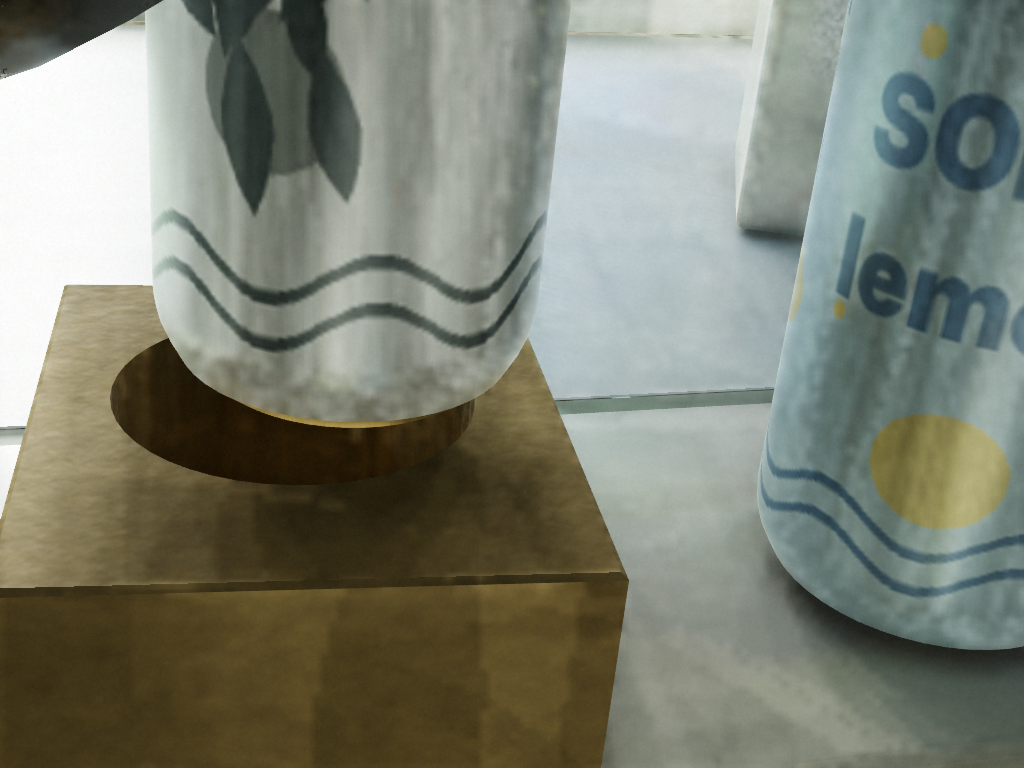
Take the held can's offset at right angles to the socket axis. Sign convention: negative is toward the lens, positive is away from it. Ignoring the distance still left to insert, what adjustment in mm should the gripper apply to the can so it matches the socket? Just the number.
7
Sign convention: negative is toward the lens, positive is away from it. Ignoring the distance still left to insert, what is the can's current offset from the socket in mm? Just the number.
-7
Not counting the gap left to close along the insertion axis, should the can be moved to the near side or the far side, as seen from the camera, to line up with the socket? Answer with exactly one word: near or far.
far
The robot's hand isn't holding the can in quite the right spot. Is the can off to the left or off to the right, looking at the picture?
It's off to the right.
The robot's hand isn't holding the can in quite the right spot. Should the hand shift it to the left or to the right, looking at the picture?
It should shift it to the left.
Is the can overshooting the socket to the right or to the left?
right
